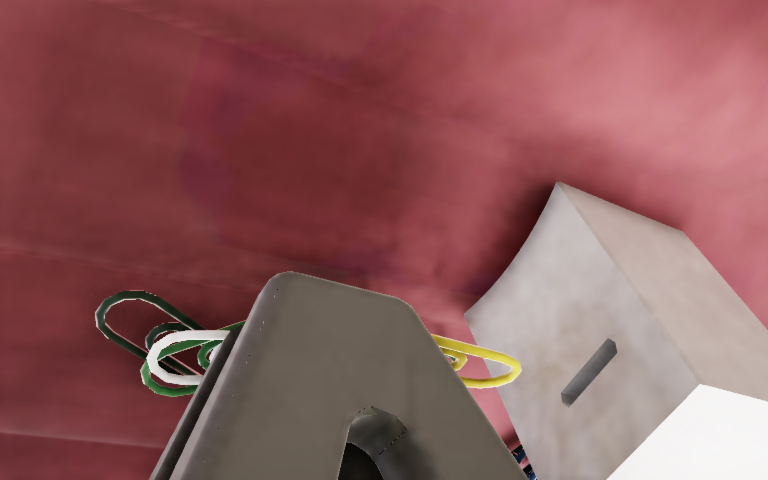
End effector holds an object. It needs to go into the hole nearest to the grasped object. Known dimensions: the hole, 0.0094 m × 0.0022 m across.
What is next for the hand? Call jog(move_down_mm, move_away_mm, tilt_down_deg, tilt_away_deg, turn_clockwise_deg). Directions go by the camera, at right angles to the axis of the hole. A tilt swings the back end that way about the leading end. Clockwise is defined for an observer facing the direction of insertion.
jog(-2.3, -6.6, 1, -2, -23)
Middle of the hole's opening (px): (588,373)
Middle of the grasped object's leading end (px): (513,378)
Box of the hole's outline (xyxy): [561, 338, 616, 406]
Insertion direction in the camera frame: [0.85, 0.26, 0.46]
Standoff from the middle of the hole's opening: 4.2 mm
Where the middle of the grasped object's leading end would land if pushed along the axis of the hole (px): (543,384)
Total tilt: 2 degrees
